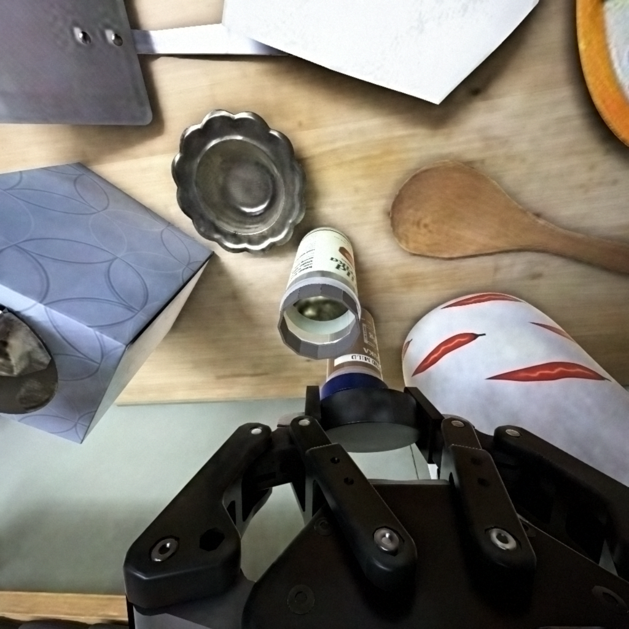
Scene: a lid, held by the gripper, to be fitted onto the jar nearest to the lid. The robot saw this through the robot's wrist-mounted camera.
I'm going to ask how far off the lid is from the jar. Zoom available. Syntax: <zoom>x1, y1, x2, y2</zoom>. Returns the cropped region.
<zoom>240, 260, 470, 490</zoom>
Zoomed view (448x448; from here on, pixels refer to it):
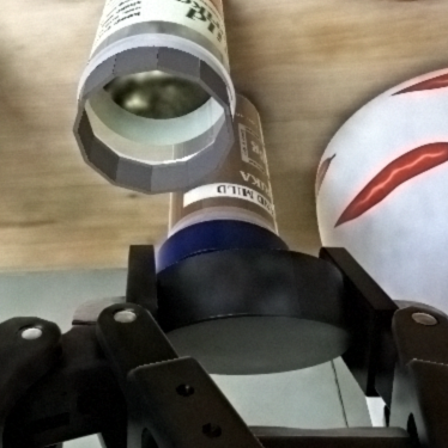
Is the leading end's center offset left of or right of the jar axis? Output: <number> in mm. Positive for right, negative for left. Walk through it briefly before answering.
Leading end at (242, 289), jar at (153, 135)
Gap along the axis ≈ 27.8 mm
Pushed straight on, it lands at (235, 213)
Its miss has a component of 80.4 px right
Scale that way ≈ 3.42 px/mm
Offset = 80.4 / 3.42 = 23.5 mm
Answer: 23.5
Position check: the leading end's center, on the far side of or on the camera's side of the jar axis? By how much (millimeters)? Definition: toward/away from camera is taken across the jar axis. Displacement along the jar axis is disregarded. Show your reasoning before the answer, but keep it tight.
Leading end at (242, 289), jar at (153, 135)
Gap along the axis ≈ 27.8 mm
Pushed straight on, it lands at (235, 213)
Its miss has a component of 78.9 px away from the camera
Scale that way ≈ 2.57 px/mm
Offset = 78.9 / 2.57 = 30.7 mm
Answer: 30.7 mm to the far side
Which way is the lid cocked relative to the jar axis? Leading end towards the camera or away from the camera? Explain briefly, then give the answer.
If it were straight, the lid would be seen about 52° from end-on
It's seen about 69° from end-on
Its back end leans 69 - 52 = 17° away from the camera, so its leading end points towards the camera
Answer: Towards
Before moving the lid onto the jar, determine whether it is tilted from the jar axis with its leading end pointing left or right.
Left
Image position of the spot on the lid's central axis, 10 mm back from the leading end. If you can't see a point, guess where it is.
(247, 327)
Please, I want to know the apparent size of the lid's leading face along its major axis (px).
195
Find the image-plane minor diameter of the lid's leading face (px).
73
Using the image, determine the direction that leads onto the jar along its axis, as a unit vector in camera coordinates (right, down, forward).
[0.06, -0.56, 0.82]
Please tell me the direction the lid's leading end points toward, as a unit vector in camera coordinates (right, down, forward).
[0.00, -0.78, 0.63]
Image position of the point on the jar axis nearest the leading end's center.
(147, 205)
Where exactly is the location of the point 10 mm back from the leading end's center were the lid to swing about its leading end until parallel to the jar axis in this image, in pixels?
(246, 322)
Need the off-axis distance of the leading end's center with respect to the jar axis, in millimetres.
38.7
